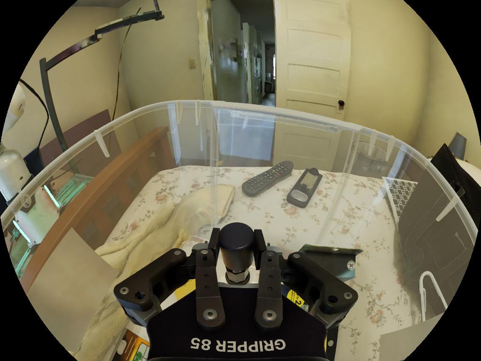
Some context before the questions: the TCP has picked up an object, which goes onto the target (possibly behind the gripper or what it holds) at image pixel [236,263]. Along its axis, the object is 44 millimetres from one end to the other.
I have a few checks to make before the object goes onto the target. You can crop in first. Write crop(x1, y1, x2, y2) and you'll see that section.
crop(180, 190, 280, 290)
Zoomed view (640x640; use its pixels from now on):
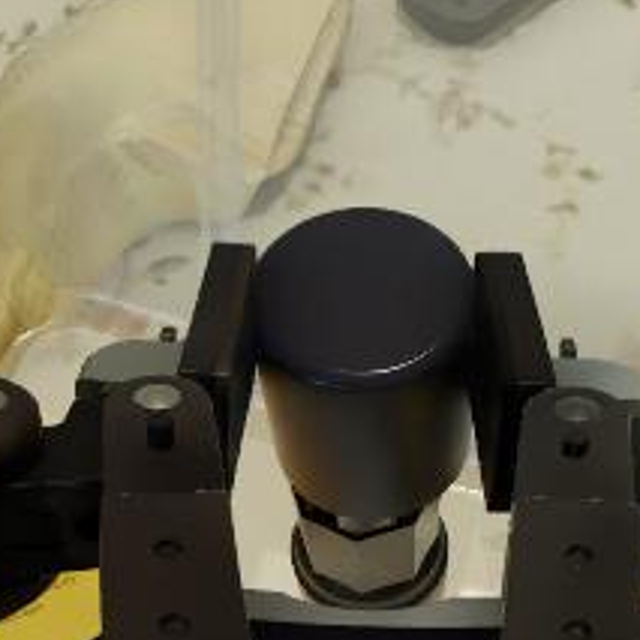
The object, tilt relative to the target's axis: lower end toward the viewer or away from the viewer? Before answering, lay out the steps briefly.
If it were straight, the object would be seen about 26° from end-on
It's seen about 29° from end-on
Its tail end leans 29 - 26 = 3° away from the viewer, so its lower end points toward the viewer
Answer: Toward
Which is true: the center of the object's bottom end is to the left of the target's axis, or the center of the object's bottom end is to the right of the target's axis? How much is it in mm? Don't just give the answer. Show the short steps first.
Lower end at [372, 433], target at [362, 471]
Gap along the axis ≈ 12.7 mm
Pushed straight on, it lands at [374, 462]
Its miss has a component of 12.6 px to the right
Scale that way ≈ 5.44 px/mm
Offset = 12.6 / 5.44 = 2.3 mm
Answer: Right, 2.3 mm
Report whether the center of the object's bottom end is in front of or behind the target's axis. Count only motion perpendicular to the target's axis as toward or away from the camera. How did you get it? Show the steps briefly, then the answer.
Lower end at [372, 433], target at [362, 471]
Gap along the axis ≈ 12.7 mm
Pushed straight on, it lands at [374, 462]
Its miss has a component of 8.2 px away from the viewer
Scale that way ≈ 4.79 px/mm
Offset = 8.2 / 4.79 = 1.7 mm
Answer: Behind
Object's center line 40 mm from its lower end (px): [361, 302]
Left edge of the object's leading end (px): [274, 439]
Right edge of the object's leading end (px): [471, 424]
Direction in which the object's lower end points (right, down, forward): [0.03, 0.82, 0.56]
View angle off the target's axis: 24°
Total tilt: 4°
